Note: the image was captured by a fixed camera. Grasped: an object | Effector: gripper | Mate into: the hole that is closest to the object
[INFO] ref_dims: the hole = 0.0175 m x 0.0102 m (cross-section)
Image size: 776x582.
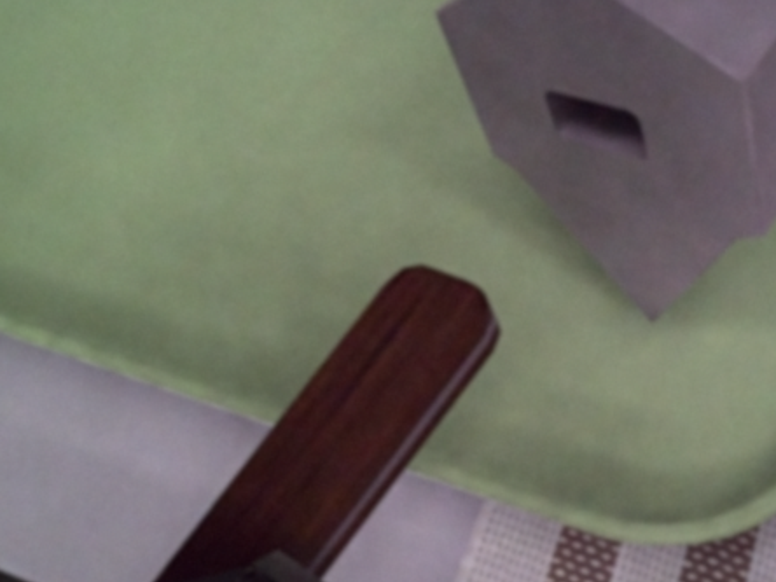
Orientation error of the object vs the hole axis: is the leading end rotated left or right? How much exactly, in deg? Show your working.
Leading end at (460, 289)
30 mm back along its center line: (318, 476)
If it were straight, that would be at (314, 474)
The difference has a component of 4.9 px right
At about 8.42 px/mm, that's 4.9 / 8.42 = 0.6 mm
Its rear end leans asin(0.6 / 30) = 1° that way, so its leading end points left
Final answer: Left, 1 degree
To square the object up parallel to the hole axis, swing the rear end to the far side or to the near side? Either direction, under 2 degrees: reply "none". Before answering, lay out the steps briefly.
Leading end at (460, 289)
30 mm back along its center line: (318, 476)
If it were straight, that would be at (314, 474)
The difference has a component of 0.3 px to the near side
At about 1.04 px/mm, that's 0.3 / 1.04 = 0.3 mm
Its rear end leans asin(0.3 / 30) = 1° that way, so its leading end points to the far side
Final answer: none
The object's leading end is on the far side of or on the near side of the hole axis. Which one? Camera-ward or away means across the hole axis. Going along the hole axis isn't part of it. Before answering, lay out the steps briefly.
Leading end at (460, 289), hole at (595, 125)
Gap along the axis ≈ 37.8 mm
Pushed straight in, it lands at (610, 97)
Its miss has a component of 30.7 px to the near side
Scale that way ≈ 3.87 px/mm
Offset = 30.7 / 3.87 = 7.9 mm
Final answer: Near side
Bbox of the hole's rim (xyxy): [545, 91, 647, 159]
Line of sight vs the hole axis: 57 degrees
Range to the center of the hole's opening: 14.9 cm
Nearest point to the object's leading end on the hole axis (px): (451, 308)
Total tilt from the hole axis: 1 degree
